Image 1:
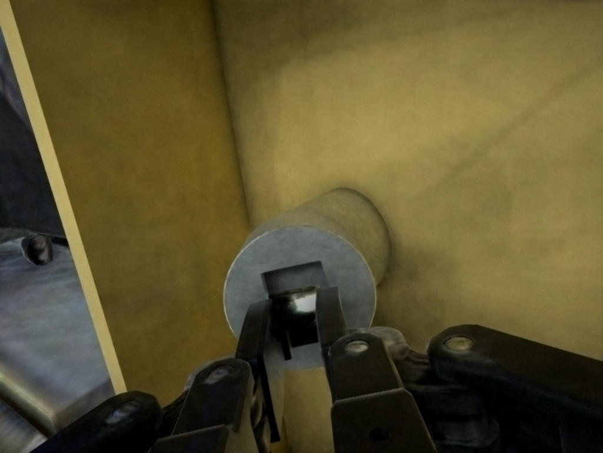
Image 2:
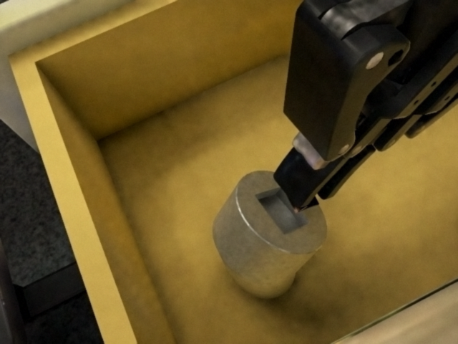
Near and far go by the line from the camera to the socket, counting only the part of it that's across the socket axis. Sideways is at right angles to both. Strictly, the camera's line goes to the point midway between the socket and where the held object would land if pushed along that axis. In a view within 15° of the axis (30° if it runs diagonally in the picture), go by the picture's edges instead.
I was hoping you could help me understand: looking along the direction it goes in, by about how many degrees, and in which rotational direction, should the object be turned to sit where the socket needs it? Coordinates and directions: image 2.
2° counterclockwise
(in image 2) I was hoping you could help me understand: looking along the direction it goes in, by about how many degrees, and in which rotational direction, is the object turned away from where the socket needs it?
2° clockwise
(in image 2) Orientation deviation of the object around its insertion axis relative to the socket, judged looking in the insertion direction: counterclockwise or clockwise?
clockwise
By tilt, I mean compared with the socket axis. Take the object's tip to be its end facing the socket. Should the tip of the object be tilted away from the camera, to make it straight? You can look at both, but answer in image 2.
No
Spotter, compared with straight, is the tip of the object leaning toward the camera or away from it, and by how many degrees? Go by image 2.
Away from the camera, 5°
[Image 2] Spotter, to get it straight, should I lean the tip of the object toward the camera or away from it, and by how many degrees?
Toward the camera, 5°
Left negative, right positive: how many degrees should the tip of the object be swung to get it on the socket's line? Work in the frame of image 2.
10°
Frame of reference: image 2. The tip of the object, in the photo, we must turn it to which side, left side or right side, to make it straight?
right
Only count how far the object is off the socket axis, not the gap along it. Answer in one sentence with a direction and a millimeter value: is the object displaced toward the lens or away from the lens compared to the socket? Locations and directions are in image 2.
It is displaced 0.7 mm away from the lens.
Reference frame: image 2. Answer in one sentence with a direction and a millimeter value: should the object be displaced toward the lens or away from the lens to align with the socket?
It should be displaced 0.7 mm toward the lens.
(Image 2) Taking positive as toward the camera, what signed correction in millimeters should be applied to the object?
+0.7 mm
